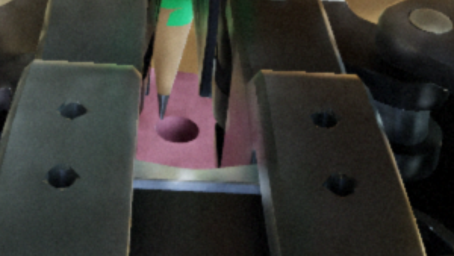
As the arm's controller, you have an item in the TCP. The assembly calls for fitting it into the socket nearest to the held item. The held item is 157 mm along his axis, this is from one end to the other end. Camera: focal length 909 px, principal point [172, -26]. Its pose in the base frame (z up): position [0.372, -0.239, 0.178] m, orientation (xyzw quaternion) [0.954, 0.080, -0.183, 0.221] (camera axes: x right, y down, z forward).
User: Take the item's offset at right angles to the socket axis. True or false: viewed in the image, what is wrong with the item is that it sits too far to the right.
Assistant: False
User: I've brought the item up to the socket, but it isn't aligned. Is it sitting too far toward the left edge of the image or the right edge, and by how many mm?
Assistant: The left edge, 3 mm
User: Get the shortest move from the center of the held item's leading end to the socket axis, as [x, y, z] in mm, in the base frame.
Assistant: [2.9, 0.0, -1.1]
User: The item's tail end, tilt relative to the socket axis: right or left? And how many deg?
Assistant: right, 0.1°
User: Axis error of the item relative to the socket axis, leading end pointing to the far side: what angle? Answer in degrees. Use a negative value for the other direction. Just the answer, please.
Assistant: -3.6
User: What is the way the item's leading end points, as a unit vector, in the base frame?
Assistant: [0.02, -1.00, 0.06]
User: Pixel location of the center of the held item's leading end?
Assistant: [161, 119]
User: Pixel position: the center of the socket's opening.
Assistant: [177, 129]
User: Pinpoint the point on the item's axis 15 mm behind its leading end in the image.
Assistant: [167, 48]
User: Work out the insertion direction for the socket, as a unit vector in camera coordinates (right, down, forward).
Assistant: [-0.07, 0.89, 0.45]
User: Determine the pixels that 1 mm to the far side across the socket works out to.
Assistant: 3.2
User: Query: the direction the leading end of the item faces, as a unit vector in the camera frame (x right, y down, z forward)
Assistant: [-0.08, 0.92, 0.40]
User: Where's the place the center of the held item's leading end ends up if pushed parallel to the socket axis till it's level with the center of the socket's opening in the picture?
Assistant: [160, 127]
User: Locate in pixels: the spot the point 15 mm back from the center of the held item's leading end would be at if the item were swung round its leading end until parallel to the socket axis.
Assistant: [166, 51]
